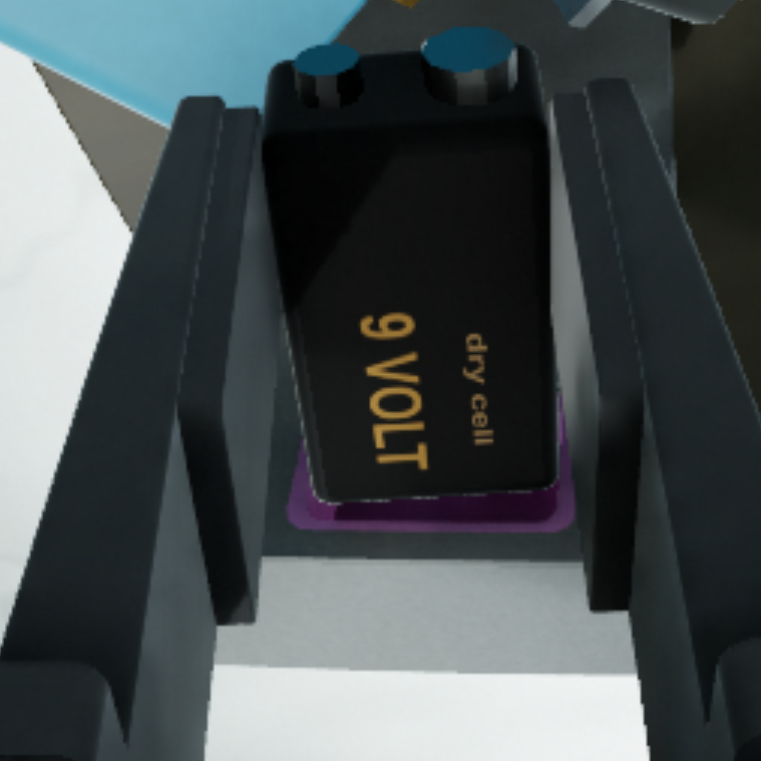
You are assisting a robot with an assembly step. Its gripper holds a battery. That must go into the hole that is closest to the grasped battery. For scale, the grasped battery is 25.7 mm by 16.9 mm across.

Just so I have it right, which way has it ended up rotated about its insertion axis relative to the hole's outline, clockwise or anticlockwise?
Anticlockwise
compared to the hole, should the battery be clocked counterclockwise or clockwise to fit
clockwise
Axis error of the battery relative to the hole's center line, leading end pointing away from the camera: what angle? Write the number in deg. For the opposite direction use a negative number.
-2.7
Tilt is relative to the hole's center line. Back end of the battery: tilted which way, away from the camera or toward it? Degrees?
Away from the camera, 2.7°
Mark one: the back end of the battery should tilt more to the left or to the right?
left
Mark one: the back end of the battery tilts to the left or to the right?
right
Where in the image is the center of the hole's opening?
(436, 459)
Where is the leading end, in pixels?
(435, 449)
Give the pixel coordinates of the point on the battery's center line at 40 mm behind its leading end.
(404, 130)
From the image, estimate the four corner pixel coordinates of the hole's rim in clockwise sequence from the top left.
(327, 401), (563, 401), (555, 523), (302, 520)
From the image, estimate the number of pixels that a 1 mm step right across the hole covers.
9.3
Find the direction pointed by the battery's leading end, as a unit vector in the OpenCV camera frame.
[0.09, 0.78, 0.62]
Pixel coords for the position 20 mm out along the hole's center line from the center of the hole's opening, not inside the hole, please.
(416, 320)
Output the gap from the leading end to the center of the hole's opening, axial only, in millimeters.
1.5 mm
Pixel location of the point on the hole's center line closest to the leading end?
(434, 449)
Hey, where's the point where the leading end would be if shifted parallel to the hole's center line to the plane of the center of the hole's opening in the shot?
(436, 459)
